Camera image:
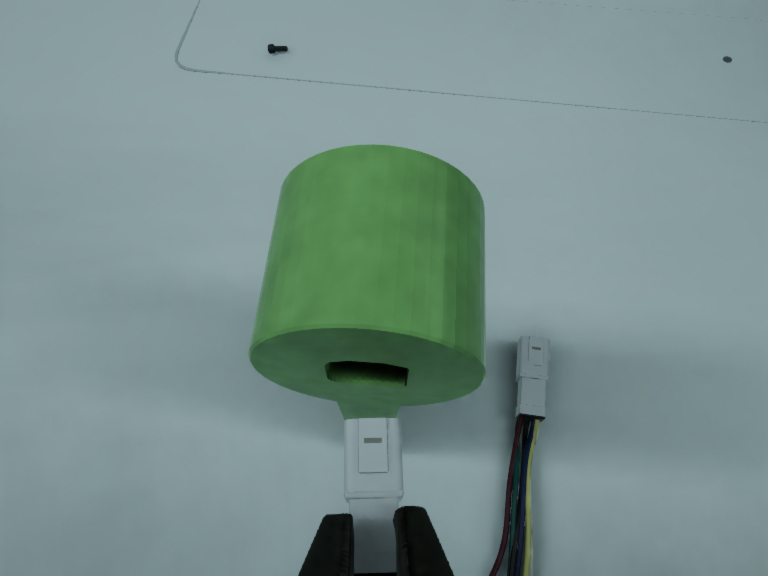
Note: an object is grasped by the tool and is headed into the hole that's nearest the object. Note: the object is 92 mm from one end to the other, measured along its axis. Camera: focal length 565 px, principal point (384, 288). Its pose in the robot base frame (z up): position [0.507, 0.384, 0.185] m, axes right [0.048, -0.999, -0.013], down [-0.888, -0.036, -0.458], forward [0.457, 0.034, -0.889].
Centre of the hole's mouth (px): (366, 374)
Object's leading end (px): (372, 421)
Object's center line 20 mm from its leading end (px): (370, 533)
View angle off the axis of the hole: 71.7°
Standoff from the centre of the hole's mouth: 8.5 mm
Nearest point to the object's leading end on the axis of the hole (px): (362, 417)
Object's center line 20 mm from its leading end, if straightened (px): (363, 533)
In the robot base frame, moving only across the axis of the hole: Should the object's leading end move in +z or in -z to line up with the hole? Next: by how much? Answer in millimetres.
+z, 2.9 mm
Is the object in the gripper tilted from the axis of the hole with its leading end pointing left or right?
Left
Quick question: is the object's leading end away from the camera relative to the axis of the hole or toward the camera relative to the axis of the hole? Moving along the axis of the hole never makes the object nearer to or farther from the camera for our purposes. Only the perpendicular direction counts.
Away
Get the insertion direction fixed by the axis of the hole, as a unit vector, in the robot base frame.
[1.00, -0.03, 0.00]
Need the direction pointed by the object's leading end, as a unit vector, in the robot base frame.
[1.00, 0.03, 0.01]
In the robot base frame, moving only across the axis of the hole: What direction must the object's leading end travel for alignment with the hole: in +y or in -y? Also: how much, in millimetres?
+y, 1.9 mm
